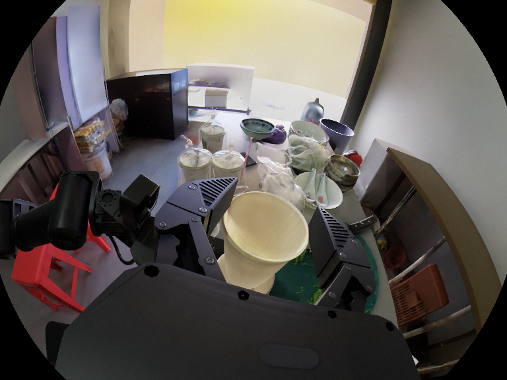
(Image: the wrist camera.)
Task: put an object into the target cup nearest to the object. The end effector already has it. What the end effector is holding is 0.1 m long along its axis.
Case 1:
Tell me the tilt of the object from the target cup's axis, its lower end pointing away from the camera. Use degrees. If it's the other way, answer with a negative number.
-5

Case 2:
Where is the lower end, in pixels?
(245, 270)

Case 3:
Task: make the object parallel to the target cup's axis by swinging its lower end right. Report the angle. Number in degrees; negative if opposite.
4

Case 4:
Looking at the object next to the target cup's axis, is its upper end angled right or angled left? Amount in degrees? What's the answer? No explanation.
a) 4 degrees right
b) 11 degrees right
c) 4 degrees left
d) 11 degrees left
a

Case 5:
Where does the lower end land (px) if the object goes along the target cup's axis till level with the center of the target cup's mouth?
(245, 271)

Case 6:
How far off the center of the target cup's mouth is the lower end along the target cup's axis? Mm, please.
Hard to tell from this far: roughly 0 to 15 mm. A closer look would help.

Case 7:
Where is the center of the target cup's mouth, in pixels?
(244, 273)

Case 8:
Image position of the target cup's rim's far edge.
(250, 249)

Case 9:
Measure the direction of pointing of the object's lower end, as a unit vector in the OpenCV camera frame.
[-0.22, 0.76, 0.62]

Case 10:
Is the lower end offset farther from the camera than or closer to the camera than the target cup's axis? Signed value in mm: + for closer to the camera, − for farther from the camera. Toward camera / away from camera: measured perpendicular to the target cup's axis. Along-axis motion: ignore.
-4.0

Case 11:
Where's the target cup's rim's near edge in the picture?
(236, 300)
